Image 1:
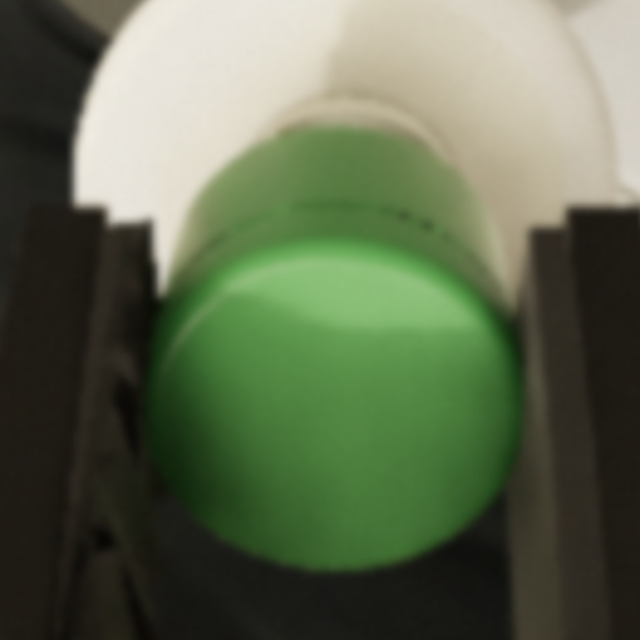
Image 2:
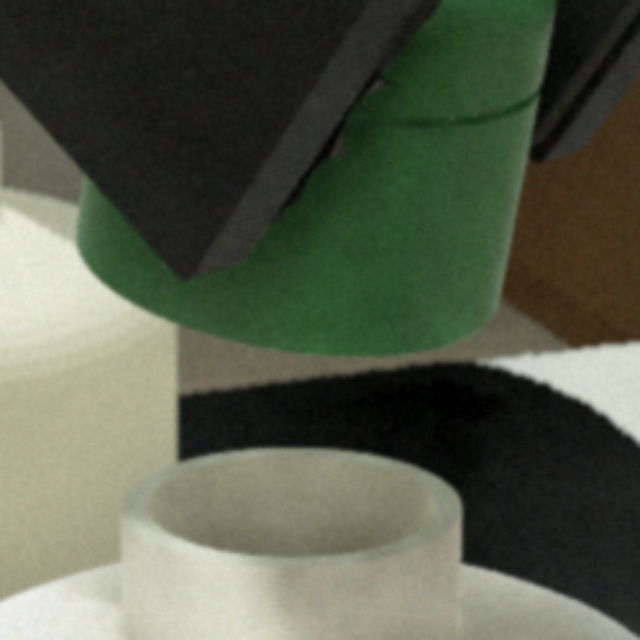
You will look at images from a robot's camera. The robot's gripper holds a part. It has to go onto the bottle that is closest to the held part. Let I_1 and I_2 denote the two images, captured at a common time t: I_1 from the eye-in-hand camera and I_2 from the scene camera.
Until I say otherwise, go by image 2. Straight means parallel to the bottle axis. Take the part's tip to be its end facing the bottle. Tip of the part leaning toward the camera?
No

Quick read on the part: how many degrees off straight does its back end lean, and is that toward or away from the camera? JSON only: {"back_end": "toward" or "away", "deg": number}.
{"back_end": "toward", "deg": 6}

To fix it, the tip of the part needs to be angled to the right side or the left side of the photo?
It needs to be angled to the right side.
